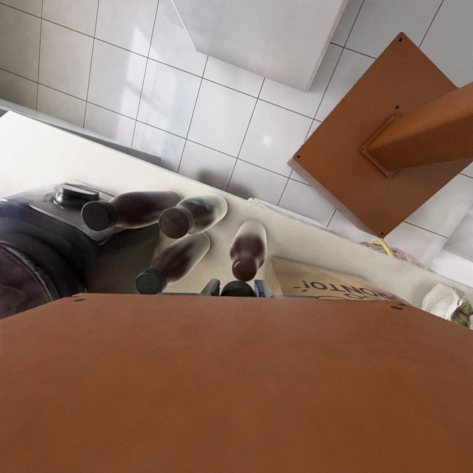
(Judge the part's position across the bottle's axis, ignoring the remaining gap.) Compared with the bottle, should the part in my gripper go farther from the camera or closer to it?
It should go closer to the camera.

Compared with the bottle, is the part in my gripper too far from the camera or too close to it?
It's too far from the camera.

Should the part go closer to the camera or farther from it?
Closer
